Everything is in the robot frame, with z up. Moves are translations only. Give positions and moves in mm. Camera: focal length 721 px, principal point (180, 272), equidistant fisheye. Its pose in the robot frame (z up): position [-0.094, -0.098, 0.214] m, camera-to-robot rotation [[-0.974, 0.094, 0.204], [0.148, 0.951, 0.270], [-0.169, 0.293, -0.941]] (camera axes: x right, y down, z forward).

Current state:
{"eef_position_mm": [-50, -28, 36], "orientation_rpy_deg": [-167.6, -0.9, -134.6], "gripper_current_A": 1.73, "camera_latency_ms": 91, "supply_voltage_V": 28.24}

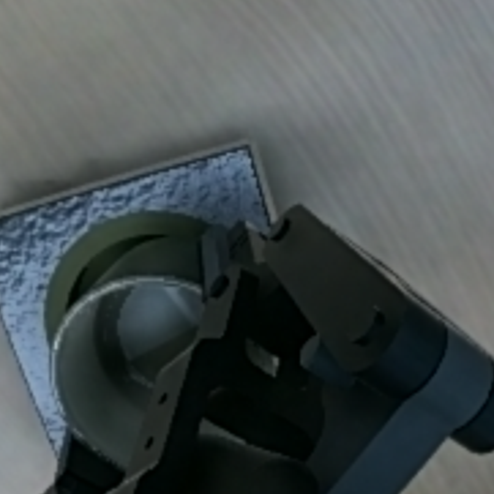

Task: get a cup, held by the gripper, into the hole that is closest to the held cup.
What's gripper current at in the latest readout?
1.73 A
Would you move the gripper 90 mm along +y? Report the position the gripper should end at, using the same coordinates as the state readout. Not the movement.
[-50, 62, 36]
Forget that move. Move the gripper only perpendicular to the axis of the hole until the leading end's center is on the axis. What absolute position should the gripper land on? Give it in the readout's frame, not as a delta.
[-41, -27, 36]
